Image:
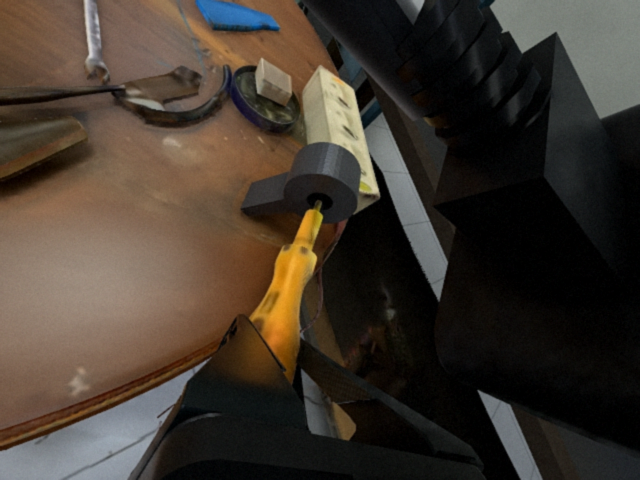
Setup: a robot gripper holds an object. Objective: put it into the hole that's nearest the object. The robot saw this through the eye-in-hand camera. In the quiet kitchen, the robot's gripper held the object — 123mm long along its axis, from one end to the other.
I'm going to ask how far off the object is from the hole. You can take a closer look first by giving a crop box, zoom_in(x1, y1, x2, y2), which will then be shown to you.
zoom_in(290, 150, 390, 250)
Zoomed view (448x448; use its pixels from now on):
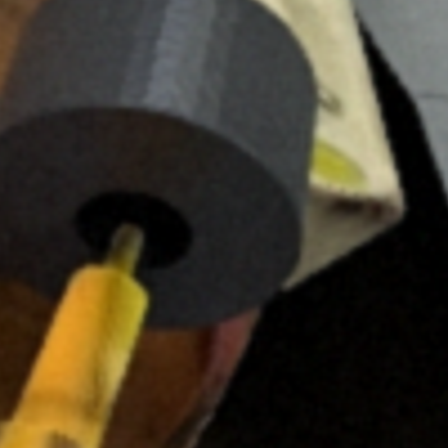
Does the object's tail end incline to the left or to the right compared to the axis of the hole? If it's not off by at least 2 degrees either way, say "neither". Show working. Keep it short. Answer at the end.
Leading end at (130, 234)
30 mm back along its center line: (69, 402)
If it were straight, that would be at (91, 407)
The difference has a component of 22.8 px to the left
At about 7.59 px/mm, that's 22.8 / 7.59 = 3.0 mm
Its tail end leans asin(3.0 / 30) = 6° that way, so its leading end points to the right
Final answer: left
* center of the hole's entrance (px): (133, 232)
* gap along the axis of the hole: 0.6 mm
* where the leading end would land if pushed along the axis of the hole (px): (131, 231)
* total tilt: 6 degrees
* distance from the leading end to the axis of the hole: 0.3 mm
